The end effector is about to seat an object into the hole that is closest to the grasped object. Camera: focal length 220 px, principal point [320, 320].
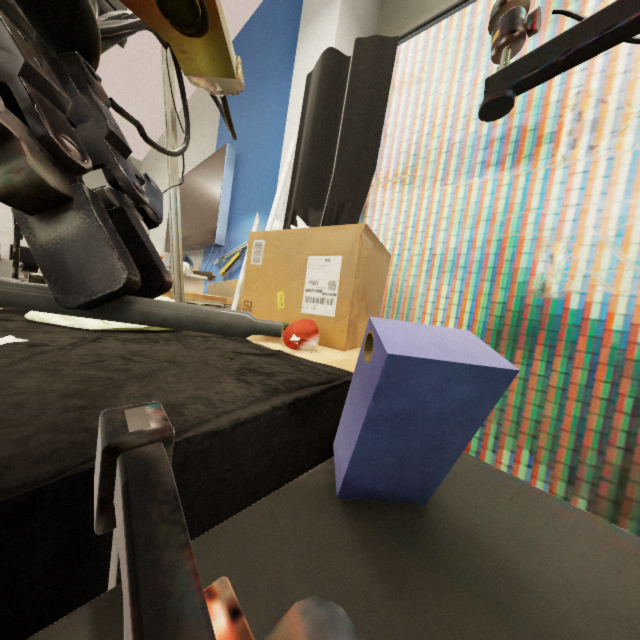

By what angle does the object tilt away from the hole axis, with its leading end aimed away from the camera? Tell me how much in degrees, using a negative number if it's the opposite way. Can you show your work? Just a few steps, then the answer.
Leading end at [282, 330]
50 mm back along its center line: [145, 311]
If it were straight, that would be at [143, 311]
The difference has a component of 1.6 px further from the camera
At about 1.97 px/mm, that's 1.6 / 1.97 = 0.8 mm
Its back end leans asin(0.8 / 50) = 1° that way, so its leading end points nearer to the camera
=> -1
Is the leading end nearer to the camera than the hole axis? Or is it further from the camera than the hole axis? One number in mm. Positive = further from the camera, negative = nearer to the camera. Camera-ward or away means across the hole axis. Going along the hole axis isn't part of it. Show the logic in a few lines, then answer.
Leading end at [282, 330], hole at [368, 346]
Gap along the axis ≈ 36.4 mm
Pushed straight in, it lands at [375, 342]
Its miss has a component of 6.5 px nearer to the camera
Scale that way ≈ 0.8 px/mm
Offset = 6.5 / 0.8 = 8.1 mm
=> -8.1
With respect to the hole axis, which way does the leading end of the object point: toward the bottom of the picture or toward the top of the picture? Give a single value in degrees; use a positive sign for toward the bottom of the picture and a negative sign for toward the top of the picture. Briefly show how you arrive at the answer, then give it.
Leading end at [282, 330]
50 mm back along its center line: [145, 311]
If it were straight, that would be at [143, 311]
The difference has a component of 0.3 px toward the top of the picture
At about 2.77 px/mm, that's 0.3 / 2.77 = 0.1 mm
Its back end leans asin(0.1 / 50) = 0° that way
=> 0
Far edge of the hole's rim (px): [364, 345]
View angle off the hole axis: 72°
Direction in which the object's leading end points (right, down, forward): [0.99, 0.14, 0.06]
